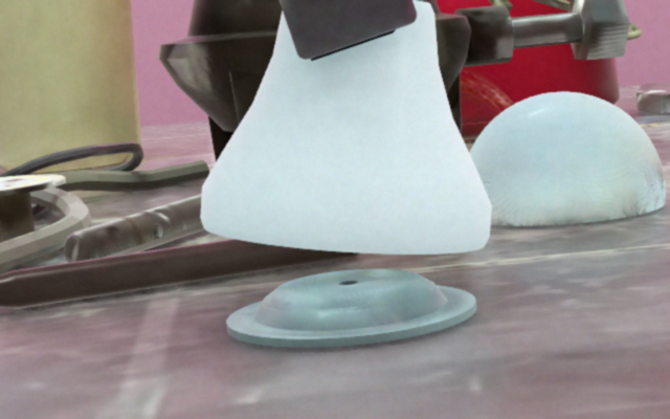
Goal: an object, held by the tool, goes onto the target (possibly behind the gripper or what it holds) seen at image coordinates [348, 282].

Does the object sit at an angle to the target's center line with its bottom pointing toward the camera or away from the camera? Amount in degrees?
toward, 2.4 deg
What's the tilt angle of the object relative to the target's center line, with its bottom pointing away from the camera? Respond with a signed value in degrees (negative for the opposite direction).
-2.4
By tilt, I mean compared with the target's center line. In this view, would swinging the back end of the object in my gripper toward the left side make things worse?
No
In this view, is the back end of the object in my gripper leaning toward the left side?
No
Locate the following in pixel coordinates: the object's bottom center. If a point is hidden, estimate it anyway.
x=344, y=234
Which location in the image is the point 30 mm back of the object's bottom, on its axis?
x=354, y=85
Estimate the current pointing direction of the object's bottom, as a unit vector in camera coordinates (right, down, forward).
[-0.06, 0.99, 0.09]
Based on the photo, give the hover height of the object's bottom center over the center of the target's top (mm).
9.9 mm
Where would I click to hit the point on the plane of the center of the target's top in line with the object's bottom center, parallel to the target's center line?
x=348, y=282
